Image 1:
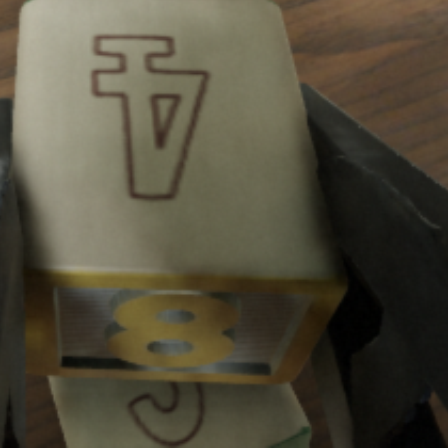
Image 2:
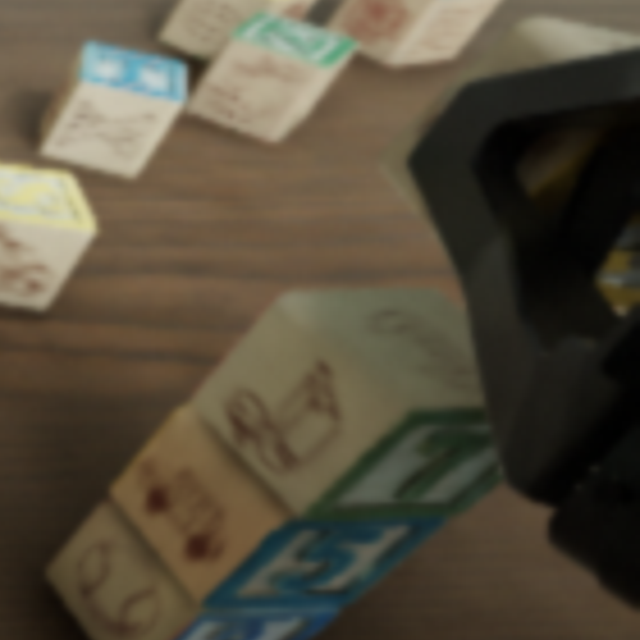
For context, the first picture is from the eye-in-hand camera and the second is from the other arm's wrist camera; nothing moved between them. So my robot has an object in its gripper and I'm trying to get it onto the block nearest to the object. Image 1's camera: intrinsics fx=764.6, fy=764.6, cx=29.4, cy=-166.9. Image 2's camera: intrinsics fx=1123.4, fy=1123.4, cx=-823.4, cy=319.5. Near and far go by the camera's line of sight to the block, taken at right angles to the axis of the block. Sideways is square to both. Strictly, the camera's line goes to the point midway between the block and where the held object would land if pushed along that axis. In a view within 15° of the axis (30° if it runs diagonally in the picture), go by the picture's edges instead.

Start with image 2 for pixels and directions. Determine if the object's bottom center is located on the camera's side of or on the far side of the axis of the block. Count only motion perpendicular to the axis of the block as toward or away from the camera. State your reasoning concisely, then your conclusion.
Image 2: bottom at (506, 237), block at (428, 343)
Image 1: bottom at (146, 240), block at (152, 343)
Let g be the gap along the axis, d the offset away from image 2's camera, and s the offset to the right in image 2
s ≈ -2.5 mm
In image 2 it looks 19.7 mm out along the axis: 0.88 g + 0.48 d = 19.7
In image 1 it looks 1.9 mm across the axis (right is positive): 0.73 d + 0.68 s = 1.9
Solving: g = 19.7 mm, d = 4.9 mm
Final answer: Far side
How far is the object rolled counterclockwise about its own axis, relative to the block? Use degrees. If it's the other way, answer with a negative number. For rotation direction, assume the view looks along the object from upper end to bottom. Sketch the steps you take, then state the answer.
Across its bottom, its midline runs from (406, 213) to (609, 261)
Matched to the block, that would run from (425, 232) to (586, 241)
So it's rolled about 20° clockwise
Final answer: -20
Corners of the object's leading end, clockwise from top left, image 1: (33, 127), (245, 130), (291, 387), (23, 377)
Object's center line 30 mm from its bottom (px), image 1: (160, 114)
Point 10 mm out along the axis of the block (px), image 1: (147, 317)
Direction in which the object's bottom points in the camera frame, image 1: [0.05, 0.76, 0.64]
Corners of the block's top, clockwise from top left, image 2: (279, 289), (438, 283), (595, 404), (417, 410)
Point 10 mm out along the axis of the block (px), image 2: (471, 300)
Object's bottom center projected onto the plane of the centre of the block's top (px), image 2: (421, 324)
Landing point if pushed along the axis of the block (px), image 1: (156, 298)
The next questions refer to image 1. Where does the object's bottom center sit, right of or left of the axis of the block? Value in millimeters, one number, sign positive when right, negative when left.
+1.7
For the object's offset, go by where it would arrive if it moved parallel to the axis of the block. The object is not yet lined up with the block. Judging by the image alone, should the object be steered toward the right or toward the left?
Toward the left
